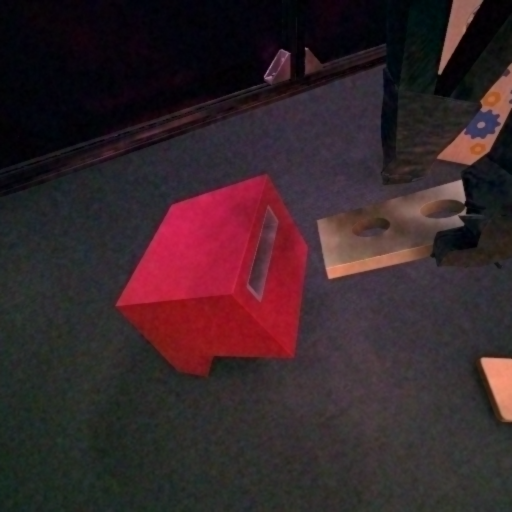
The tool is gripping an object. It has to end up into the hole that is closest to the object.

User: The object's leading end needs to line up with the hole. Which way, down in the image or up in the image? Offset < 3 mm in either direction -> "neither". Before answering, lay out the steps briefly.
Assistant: Leading end at x=321, y=246, hole at x=264, y=249
Gap along the axis ≈ 20.5 mm
Pushed straight in, it lands at x=266, y=255
Its miss has a component of 6.3 px down in the image
Scale that way ≈ 2.78 px/mm
Offset = 6.3 / 2.78 = 2.3 mm
Final answer: neither
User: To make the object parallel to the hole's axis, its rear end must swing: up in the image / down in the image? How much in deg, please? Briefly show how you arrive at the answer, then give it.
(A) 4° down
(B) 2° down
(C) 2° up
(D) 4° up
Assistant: Leading end at x=321, y=246
30 mm back along its center line: x=421, y=221
If it were straight, that would be at x=427, y=228
The difference has a component of 8.0 px up in the image
At about 3.49 px/mm, that's 8.0 / 3.49 = 2.3 mm
Its rear end leans asin(2.3 / 30) = 4° that way, so its leading end points down in the image
Final answer: A
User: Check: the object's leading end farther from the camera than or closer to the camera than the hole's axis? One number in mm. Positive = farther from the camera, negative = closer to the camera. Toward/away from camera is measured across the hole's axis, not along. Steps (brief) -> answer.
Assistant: Leading end at x=321, y=246, hole at x=264, y=249
Gap along the axis ≈ 20.5 mm
Pushed straight in, it lands at x=266, y=255
Its miss has a component of 0.5 px farther from the camera
Scale that way ≈ 1.26 px/mm
Offset = 0.5 / 1.26 = 0.4 mm
Final answer: 0.4
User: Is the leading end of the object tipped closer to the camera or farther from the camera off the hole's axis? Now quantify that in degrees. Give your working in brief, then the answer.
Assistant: If it were straight, the object would be seen about 74° from end-on
It's seen about 88° from end-on
Its rear end leans 88 - 74 = 14° farther from the camera, so its leading end points closer to the camera
Final answer: Closer, 14°
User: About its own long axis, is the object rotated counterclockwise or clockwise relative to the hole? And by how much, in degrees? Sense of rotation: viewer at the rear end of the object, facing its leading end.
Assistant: Clockwise, 14°
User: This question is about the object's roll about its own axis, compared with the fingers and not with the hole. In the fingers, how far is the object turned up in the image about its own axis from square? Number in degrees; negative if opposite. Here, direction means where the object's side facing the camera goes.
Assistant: 15
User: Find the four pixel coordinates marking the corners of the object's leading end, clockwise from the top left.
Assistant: x=316, y=220, x=318, y=229, x=328, y=279, x=325, y=268
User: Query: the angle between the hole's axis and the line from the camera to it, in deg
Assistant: 63°
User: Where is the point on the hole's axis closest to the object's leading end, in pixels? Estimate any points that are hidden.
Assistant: x=320, y=239
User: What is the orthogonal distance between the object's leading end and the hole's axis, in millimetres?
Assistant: 2.3 mm
